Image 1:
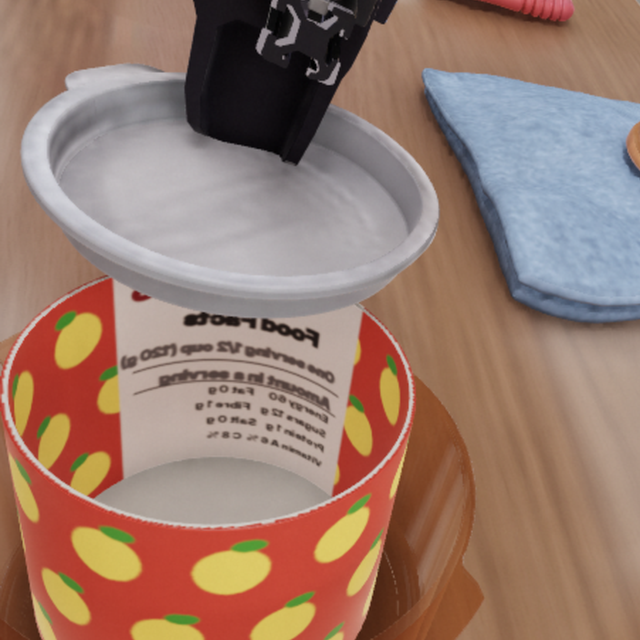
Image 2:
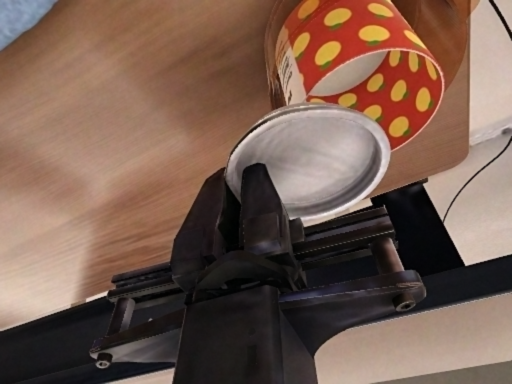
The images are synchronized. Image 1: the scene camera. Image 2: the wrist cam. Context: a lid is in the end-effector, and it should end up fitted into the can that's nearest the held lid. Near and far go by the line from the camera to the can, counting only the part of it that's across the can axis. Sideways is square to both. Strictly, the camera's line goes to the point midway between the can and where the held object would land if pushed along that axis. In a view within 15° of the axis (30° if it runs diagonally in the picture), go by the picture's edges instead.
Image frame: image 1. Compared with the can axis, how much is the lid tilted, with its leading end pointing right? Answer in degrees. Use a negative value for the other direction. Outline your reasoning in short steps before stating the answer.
Leading end at (243, 213)
10 mm back along its center line: (249, 163)
If it were straight, that would be at (246, 163)
The difference has a component of 3.4 px right
At about 6.25 px/mm, that's 3.4 / 6.25 = 0.5 mm
Its back end leans asin(0.5 / 10) = 3° that way, so its leading end points left
Answer: -3
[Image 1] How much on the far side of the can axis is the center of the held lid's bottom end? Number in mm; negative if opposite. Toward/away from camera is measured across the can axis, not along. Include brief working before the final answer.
Image 1: leading end at (243, 213), can at (223, 374)
Image 2: leading end at (303, 159), can at (366, 116)
Let g be the gap along the axis, d the offset away from image 1's camera, and s the offset to the right in image 1
s ≈ 1.9 mm
In image 1 it looks 28.5 mm out along the axis: 0.73 g + 0.68 d - 0.01 s = 28.5
In image 2 it looks -29.6 mm across the axis (right is positive): -0.99 d + 0.13 s = -29.6
Solving: g = 11.0 mm, d = 30.1 mm
Answer: 30.1
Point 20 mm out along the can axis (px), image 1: (227, 274)
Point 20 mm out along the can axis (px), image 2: (382, 151)
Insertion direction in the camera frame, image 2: [-0.11, -0.81, 0.58]
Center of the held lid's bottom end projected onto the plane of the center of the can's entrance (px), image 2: (298, 140)
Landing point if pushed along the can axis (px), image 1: (240, 263)
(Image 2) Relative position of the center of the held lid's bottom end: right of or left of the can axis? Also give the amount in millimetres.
Left, 30.1 mm
